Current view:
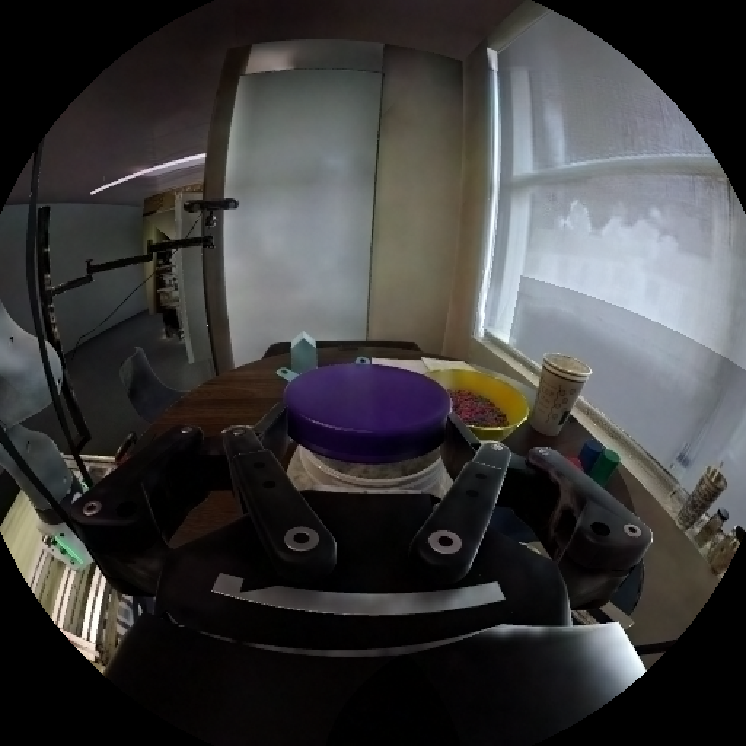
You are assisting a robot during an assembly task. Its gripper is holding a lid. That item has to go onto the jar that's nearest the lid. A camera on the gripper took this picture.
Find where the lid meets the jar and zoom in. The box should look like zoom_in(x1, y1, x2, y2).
zoom_in(190, 280, 510, 600)
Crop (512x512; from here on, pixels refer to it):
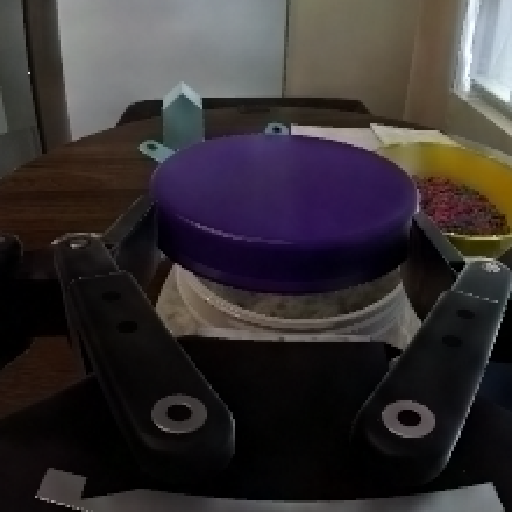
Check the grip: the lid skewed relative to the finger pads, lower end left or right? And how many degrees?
right, 1.2 deg
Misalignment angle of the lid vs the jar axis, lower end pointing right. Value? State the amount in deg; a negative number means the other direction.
0.4
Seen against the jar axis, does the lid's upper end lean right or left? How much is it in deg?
left, 0.4 deg
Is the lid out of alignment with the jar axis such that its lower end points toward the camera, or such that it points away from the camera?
toward
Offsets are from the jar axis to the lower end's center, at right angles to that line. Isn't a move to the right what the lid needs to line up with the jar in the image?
Yes
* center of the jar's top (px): (298,232)
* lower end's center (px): (283,211)
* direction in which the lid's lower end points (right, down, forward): [-0.06, 0.94, 0.33]
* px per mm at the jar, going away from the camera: 1.6
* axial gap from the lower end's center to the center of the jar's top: 8.0 mm
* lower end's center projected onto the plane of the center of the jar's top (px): (282,230)
